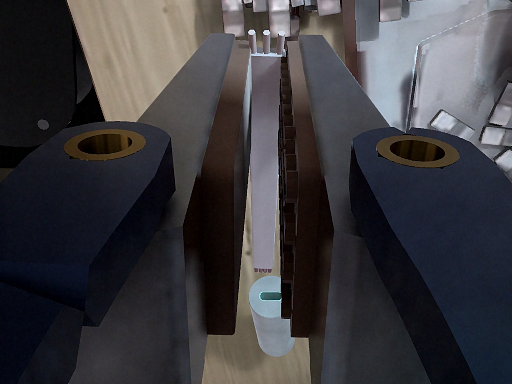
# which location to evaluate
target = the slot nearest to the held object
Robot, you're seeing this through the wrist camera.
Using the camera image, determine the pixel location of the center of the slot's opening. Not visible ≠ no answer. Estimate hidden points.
(270, 296)
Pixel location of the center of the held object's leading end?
(262, 270)
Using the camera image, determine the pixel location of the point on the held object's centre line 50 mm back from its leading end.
(263, 203)
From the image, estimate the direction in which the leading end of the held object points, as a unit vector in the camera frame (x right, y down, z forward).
[0.01, 0.47, 0.88]
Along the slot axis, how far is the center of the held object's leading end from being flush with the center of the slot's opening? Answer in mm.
18.0 mm
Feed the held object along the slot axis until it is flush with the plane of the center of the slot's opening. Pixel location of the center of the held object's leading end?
(265, 290)
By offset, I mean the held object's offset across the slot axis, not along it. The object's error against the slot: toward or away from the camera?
Away
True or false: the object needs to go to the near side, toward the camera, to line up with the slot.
True
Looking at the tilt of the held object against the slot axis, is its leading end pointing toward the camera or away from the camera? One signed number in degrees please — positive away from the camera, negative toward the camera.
+3
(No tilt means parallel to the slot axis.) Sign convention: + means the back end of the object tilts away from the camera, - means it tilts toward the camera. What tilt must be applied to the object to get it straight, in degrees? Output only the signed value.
+3
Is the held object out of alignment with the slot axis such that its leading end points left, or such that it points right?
Left
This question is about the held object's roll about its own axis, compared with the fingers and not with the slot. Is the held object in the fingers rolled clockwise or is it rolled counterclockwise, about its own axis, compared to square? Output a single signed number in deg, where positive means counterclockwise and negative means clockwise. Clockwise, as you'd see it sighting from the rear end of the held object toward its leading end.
-1
